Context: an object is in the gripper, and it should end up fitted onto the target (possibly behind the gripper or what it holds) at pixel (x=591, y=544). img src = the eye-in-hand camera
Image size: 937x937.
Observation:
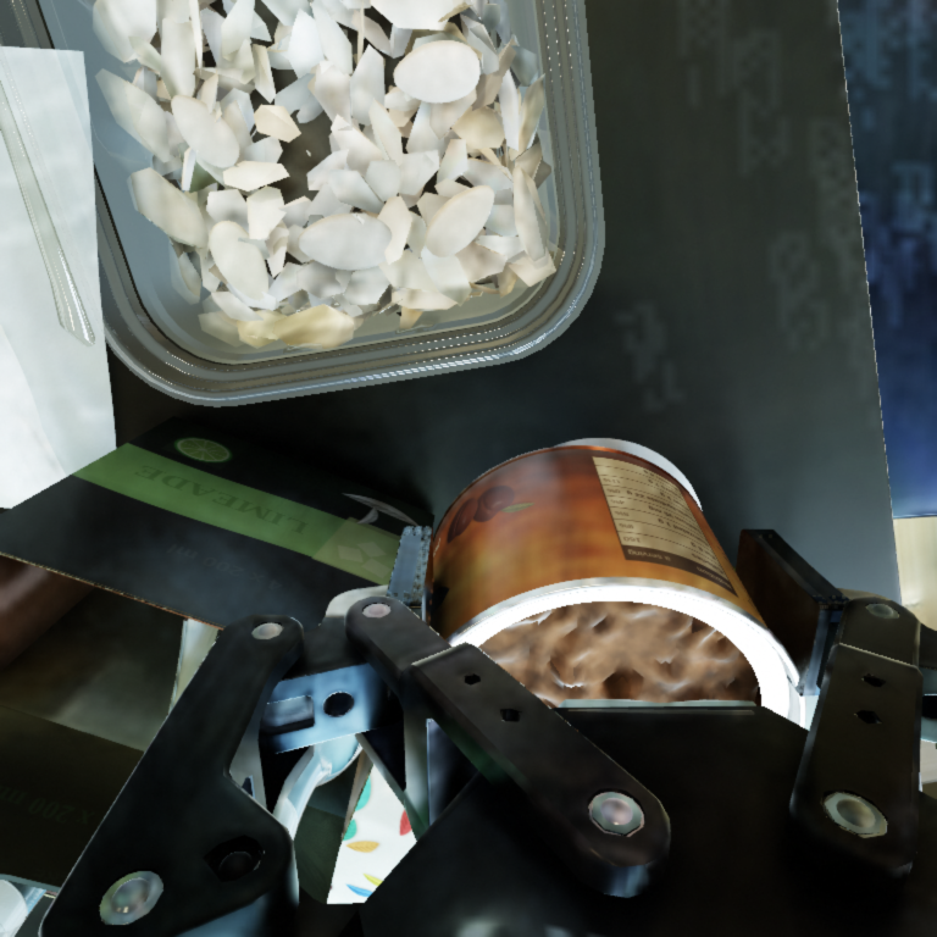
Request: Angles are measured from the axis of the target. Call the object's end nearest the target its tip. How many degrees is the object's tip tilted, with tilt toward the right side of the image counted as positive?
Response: 2.6°
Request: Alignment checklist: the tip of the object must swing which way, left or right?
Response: left
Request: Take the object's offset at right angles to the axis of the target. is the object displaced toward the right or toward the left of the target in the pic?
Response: toward the left
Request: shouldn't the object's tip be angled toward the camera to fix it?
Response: no
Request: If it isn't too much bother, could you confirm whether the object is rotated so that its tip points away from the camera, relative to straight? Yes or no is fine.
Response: No
